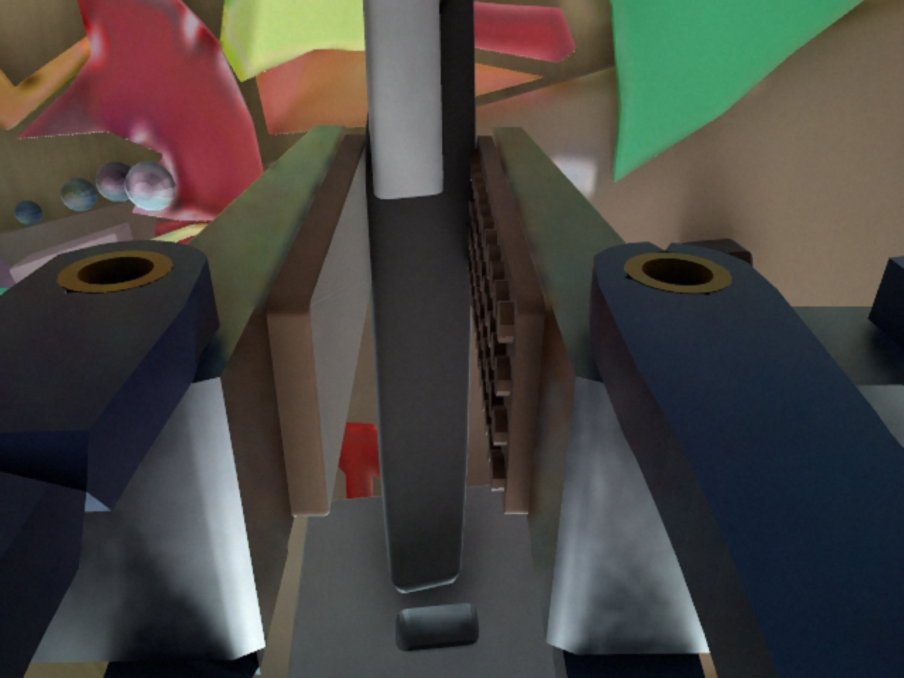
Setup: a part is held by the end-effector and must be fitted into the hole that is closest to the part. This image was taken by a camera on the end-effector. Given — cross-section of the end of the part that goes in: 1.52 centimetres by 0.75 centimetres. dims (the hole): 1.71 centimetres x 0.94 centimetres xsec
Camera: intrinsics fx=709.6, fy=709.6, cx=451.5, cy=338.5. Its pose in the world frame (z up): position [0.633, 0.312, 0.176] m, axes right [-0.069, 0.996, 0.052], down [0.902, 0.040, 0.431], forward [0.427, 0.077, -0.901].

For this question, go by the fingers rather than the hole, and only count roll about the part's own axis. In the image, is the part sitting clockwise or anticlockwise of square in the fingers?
anticlockwise

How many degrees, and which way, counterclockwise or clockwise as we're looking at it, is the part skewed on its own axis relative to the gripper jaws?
13 degrees counterclockwise

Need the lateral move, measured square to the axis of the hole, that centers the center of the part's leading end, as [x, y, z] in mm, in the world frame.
[1.8, 2.1, 10.1]

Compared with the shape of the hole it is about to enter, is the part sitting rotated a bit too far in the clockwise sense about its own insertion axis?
No

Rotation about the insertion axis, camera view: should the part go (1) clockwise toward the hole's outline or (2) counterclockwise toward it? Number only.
1

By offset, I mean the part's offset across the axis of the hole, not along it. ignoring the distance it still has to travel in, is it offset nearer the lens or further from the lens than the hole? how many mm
further from the lens, 10 mm

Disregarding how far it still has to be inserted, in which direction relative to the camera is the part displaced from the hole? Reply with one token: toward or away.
away

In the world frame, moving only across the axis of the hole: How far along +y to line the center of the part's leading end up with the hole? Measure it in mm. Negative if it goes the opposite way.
2

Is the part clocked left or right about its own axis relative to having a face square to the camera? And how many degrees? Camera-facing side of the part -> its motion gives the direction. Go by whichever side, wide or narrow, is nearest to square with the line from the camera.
11° right

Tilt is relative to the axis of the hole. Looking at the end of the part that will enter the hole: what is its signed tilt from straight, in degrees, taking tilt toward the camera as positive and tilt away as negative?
-2°

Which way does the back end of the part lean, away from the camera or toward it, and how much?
Toward the camera, 2 degrees.

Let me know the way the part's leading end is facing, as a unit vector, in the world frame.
[0.97, 0.06, -0.22]
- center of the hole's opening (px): [437, 626]
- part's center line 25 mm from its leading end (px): [423, 500]
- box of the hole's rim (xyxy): [395, 601, 480, 652]
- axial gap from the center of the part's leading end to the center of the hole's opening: 3 mm
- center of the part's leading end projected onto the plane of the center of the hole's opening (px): [426, 583]
